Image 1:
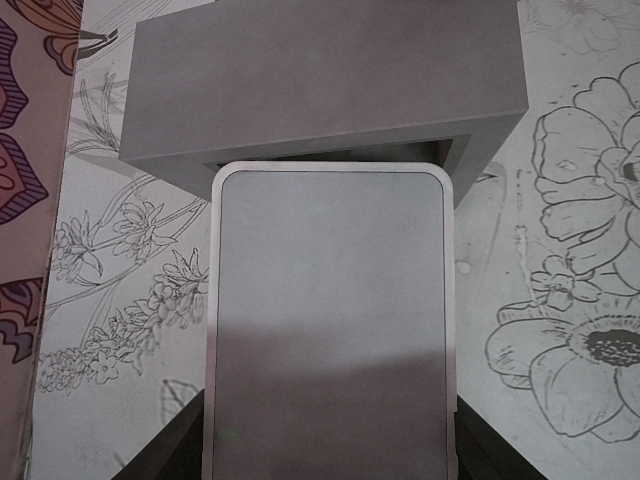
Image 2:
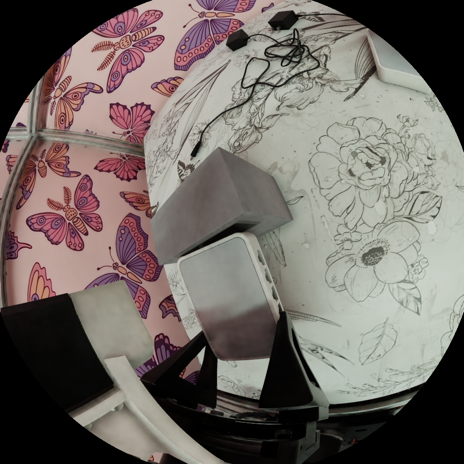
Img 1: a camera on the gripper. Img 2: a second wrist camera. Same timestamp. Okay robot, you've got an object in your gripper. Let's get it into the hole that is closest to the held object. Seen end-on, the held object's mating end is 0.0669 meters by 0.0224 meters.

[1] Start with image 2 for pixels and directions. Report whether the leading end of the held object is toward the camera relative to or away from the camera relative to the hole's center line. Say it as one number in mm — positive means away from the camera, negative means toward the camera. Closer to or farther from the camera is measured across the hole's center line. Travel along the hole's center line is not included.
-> -4.7
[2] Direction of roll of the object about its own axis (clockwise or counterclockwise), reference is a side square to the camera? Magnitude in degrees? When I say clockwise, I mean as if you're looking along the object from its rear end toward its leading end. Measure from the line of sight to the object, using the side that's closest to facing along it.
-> Counterclockwise, 31°
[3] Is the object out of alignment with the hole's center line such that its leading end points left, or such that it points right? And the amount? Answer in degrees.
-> Left, 3°
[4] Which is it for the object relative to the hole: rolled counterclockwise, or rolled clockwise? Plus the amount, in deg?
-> Clockwise, 14°
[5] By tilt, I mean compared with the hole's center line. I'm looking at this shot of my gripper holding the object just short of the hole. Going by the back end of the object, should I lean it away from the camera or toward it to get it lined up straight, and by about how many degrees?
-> Toward the camera, 5°
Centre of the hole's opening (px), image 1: (331, 170)
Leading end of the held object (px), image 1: (331, 172)
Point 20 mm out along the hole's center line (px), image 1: (331, 228)
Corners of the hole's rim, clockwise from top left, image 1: (215, 164), (453, 138), (439, 176), (253, 190)
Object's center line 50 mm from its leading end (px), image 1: (329, 334)
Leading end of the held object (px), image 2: (211, 245)
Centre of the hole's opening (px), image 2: (214, 242)
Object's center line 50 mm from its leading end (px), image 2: (234, 304)
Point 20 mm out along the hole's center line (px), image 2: (222, 265)
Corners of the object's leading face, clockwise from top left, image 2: (176, 259), (239, 230), (249, 230), (192, 256)
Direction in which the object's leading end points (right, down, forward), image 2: [-0.35, -0.92, 0.16]
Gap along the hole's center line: 3.1 mm
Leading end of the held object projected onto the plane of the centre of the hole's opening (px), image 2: (210, 241)
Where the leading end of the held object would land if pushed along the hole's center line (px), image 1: (331, 163)
